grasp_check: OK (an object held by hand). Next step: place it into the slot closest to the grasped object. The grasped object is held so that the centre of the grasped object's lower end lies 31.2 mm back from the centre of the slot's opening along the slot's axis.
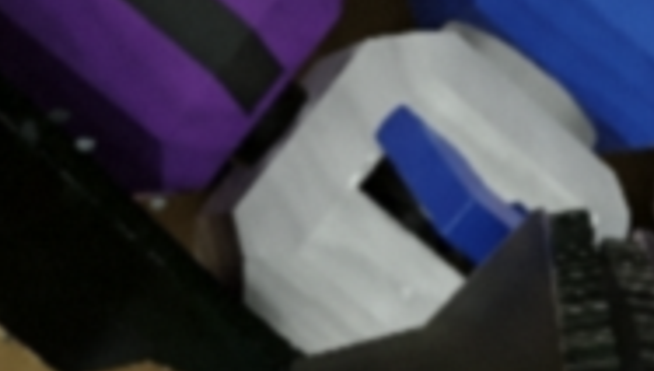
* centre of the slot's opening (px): (450, 235)
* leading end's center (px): (464, 178)
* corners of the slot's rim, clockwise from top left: (387, 150), (540, 281), (512, 317), (358, 188)
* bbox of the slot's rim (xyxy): [358, 150, 540, 317]
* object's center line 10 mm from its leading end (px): (501, 227)
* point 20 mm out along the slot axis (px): (526, 231)
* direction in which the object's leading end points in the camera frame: [-0.27, -0.42, 0.86]
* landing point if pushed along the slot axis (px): (353, 193)

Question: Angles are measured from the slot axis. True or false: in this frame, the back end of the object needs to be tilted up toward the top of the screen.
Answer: True

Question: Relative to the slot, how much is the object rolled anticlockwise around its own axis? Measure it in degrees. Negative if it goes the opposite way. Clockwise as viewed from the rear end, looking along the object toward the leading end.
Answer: 2

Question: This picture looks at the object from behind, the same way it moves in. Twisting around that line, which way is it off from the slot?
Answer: Counterclockwise.

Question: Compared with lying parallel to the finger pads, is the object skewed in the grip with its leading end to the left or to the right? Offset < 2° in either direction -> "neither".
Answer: left

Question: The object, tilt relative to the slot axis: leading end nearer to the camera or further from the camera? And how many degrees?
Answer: further, 4°

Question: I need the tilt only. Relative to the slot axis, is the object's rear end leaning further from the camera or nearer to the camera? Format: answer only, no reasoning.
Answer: nearer

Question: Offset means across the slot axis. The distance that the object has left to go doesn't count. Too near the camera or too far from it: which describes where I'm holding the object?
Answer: Too near the camera.

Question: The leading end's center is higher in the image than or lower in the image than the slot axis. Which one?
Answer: higher

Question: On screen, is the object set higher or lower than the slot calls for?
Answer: higher
